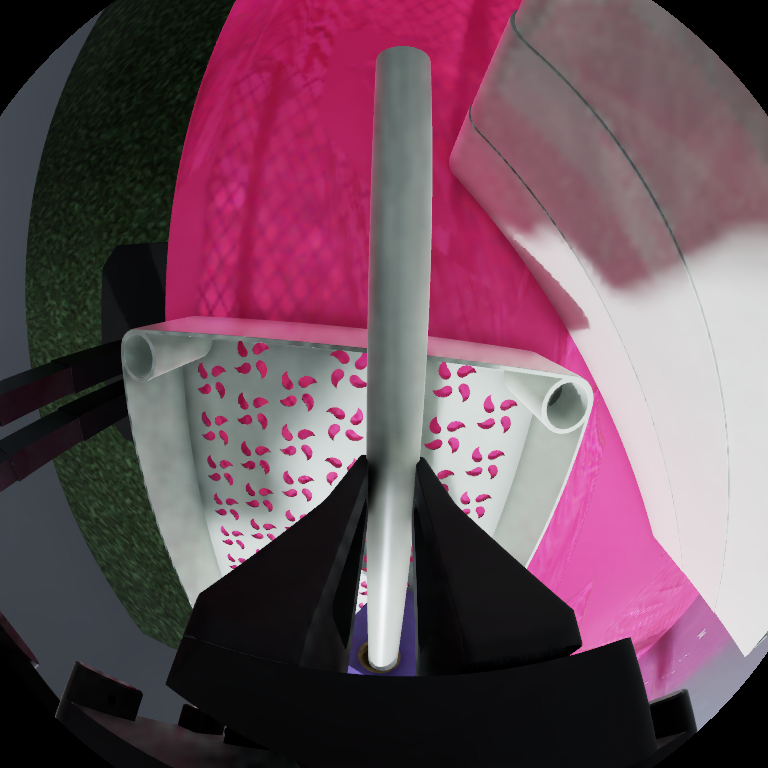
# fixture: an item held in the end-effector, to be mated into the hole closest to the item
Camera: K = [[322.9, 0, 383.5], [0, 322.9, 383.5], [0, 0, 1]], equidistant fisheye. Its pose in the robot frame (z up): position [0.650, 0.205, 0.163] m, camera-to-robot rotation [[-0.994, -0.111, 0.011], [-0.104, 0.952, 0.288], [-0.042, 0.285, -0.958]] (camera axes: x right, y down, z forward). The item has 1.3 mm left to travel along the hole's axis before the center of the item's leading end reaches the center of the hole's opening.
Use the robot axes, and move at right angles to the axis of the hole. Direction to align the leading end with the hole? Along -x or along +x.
+x
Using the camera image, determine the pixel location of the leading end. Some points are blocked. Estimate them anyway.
(382, 659)
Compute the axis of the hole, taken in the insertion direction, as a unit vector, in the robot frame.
[0.00, 1.00, 0.00]
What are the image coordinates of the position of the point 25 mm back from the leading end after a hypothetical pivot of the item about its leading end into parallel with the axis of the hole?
(387, 642)
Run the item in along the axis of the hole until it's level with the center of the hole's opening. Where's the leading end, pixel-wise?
(382, 659)
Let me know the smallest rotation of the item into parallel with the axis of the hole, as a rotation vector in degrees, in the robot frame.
[0, 0, -5]
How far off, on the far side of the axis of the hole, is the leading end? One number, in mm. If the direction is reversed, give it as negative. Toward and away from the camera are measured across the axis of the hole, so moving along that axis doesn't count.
-2.6
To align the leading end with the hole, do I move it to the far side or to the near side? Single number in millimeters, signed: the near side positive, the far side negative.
-2.6
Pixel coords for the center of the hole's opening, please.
(379, 655)
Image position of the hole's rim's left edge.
(362, 651)
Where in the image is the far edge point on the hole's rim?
(382, 642)
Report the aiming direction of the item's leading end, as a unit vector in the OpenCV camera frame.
[-0.02, 0.96, 0.28]
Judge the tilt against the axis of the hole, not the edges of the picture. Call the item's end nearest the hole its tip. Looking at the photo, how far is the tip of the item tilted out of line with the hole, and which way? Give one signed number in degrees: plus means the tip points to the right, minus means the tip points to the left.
5°
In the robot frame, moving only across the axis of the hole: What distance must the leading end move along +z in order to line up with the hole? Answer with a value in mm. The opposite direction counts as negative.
-2.9
